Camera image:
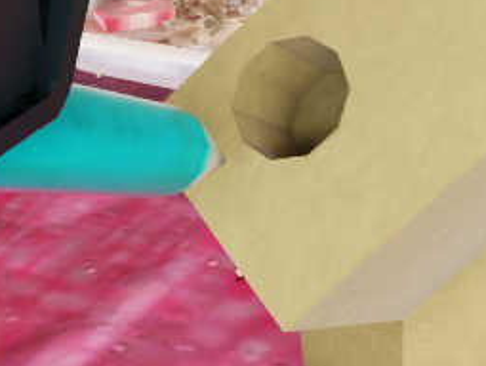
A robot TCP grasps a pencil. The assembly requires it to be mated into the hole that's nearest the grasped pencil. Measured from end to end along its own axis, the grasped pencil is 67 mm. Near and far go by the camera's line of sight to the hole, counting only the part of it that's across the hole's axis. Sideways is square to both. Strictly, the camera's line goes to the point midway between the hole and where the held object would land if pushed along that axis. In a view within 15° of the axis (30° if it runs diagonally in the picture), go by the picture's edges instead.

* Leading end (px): [221, 161]
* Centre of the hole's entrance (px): [288, 97]
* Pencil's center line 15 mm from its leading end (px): [121, 146]
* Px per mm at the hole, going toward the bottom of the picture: 10.5
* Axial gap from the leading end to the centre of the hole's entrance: 9.6 mm
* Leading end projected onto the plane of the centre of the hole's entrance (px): [270, 174]
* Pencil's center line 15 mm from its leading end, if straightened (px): [119, 134]
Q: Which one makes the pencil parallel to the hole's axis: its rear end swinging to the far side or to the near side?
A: Far side
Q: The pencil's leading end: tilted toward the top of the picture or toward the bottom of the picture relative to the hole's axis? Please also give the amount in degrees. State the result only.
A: 3 degrees up
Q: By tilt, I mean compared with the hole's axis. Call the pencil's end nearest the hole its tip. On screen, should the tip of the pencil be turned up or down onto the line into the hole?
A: down
